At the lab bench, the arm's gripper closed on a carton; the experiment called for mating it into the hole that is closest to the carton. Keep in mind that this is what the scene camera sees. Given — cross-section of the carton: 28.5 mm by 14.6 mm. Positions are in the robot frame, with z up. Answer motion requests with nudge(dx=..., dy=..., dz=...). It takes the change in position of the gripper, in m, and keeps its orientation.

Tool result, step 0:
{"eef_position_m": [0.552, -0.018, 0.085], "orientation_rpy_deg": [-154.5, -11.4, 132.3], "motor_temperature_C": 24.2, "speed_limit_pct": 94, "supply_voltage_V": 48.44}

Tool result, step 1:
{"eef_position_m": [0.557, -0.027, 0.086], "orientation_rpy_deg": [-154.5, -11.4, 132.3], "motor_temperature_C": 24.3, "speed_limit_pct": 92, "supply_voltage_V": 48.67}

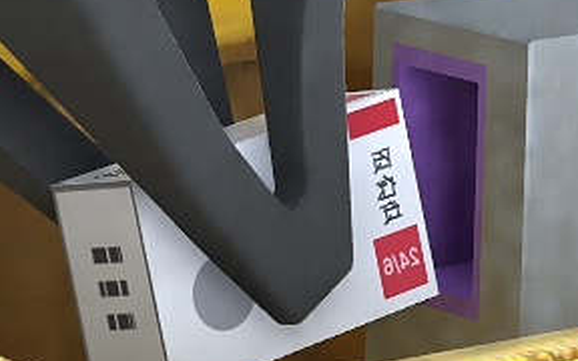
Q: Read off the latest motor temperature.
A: 24.3 C

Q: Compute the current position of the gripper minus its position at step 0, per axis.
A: [0.005, -0.009, 0.001]

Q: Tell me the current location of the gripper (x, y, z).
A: [0.557, -0.027, 0.086]
